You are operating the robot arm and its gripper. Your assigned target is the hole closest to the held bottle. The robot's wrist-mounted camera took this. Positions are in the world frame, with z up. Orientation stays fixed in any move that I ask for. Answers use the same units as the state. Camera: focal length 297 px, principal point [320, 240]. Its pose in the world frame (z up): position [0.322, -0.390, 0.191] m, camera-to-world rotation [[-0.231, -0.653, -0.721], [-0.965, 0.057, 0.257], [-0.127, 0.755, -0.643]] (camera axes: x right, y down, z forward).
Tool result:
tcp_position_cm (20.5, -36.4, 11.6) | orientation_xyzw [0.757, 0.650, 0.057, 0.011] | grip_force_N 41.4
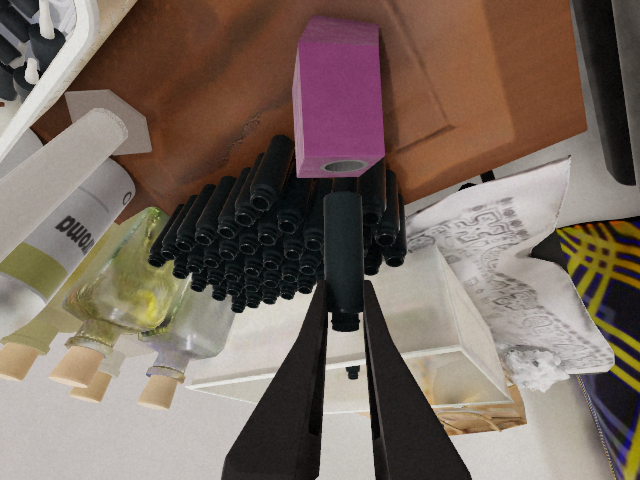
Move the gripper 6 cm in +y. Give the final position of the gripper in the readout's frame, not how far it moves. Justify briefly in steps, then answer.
Now at (20.5, -36.4, 11.6)
Move by (0.0, 6.0, 0.0)
x: 20.5 + 0.0 = 20.5
y: -36.4 + 6.0 = -30.4
z: 11.6 + 0.0 = 11.6
Answer: (20.5, -30.4, 11.6)
